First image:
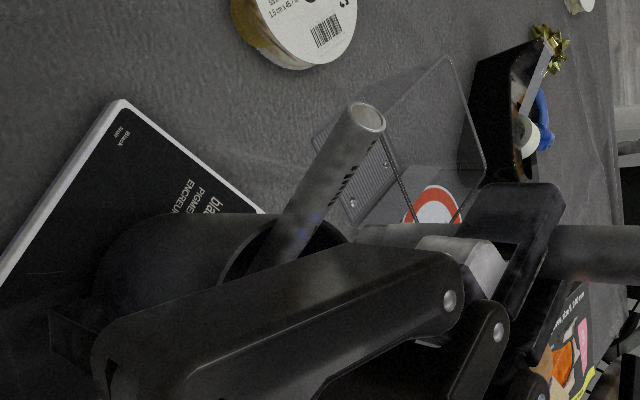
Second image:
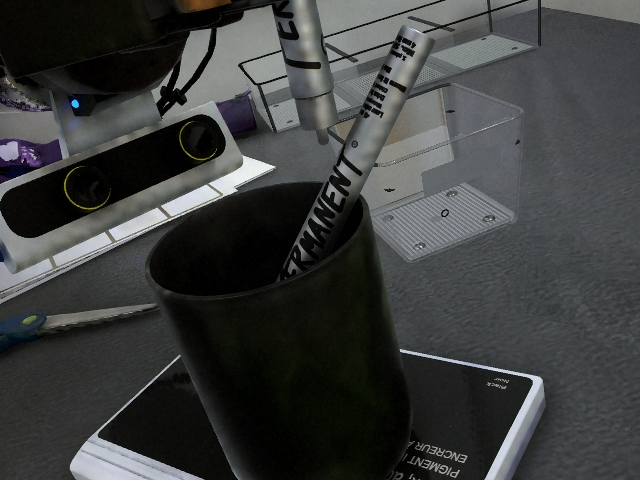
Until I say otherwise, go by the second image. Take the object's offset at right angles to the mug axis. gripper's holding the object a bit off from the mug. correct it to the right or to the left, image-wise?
to the left
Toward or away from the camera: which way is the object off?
Toward the camera
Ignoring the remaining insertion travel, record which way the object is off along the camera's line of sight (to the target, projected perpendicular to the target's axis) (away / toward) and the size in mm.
Toward, 6.5 mm
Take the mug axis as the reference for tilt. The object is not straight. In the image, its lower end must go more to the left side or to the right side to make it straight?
right
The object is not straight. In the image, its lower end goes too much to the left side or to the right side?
left
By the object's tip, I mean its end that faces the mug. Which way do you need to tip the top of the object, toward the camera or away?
toward
